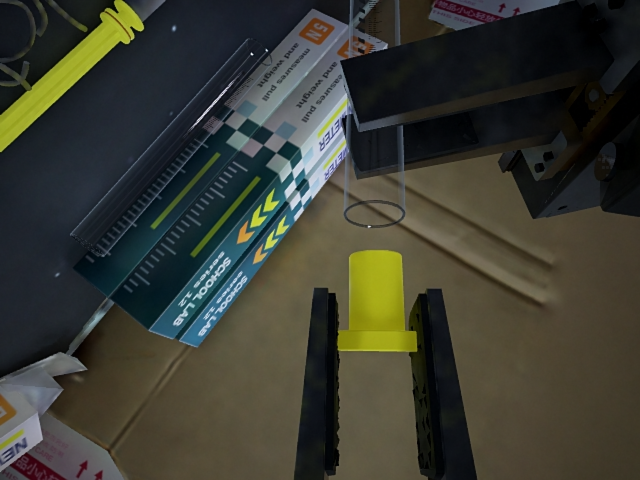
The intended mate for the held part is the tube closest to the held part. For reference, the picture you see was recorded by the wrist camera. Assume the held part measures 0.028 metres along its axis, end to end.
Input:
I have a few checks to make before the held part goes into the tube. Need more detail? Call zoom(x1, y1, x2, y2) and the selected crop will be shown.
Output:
zoom(260, 150, 500, 390)
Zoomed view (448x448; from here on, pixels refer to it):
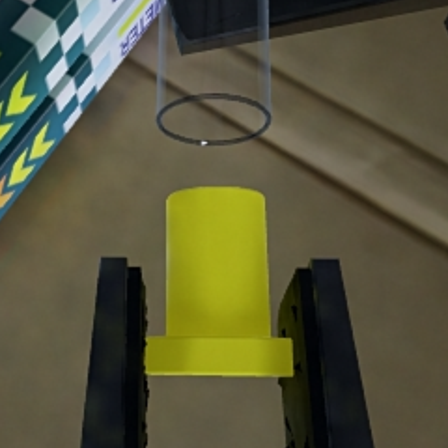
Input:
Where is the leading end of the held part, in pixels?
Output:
[215, 196]
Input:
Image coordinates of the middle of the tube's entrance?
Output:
[213, 123]
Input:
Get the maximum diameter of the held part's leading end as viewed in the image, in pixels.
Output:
98 px
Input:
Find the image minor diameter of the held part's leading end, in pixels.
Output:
21 px
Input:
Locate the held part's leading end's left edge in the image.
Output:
[166, 197]
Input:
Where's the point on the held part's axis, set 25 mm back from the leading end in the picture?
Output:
[218, 352]
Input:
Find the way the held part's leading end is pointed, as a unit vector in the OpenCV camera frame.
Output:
[0.01, -0.97, 0.26]
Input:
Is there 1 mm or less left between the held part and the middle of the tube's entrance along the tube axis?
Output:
no
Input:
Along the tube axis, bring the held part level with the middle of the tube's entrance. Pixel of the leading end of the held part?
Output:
[215, 136]
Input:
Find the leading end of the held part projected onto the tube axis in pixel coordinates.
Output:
[213, 185]
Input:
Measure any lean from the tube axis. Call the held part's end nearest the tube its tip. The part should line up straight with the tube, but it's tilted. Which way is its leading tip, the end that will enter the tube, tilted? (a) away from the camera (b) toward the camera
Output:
b
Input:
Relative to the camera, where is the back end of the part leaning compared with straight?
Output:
Away from the camera
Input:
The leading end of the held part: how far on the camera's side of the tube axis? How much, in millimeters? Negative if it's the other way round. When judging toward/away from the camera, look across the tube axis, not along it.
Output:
-5.3
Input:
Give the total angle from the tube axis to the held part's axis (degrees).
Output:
7 degrees
